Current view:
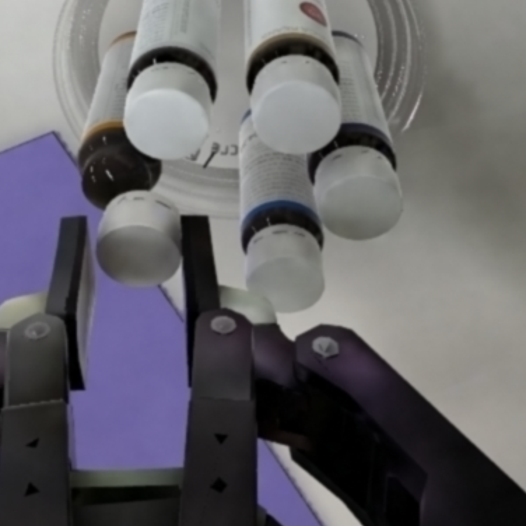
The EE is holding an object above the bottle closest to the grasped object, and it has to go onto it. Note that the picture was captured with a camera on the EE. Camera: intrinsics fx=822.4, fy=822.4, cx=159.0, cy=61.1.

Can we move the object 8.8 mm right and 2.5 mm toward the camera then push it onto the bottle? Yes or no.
No. That move goes the wrong way. Move the object 8.8 mm left and 2.5 mm toward the camera. Then slide it straight on.
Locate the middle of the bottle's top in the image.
(115, 186)
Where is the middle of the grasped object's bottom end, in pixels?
(142, 220)
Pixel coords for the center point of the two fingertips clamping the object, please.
(139, 247)
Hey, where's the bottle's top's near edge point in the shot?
(119, 159)
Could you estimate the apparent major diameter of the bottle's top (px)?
68
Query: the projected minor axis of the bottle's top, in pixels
53
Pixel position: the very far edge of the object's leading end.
(137, 249)
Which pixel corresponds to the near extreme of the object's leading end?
(148, 190)
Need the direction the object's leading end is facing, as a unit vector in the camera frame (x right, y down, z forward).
[0.07, -0.51, 0.86]
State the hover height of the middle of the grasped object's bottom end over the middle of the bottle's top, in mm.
8.7
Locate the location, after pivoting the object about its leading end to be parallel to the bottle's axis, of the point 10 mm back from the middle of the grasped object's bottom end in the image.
(138, 247)
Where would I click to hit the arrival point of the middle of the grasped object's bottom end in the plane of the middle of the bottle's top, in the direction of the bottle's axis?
(145, 199)
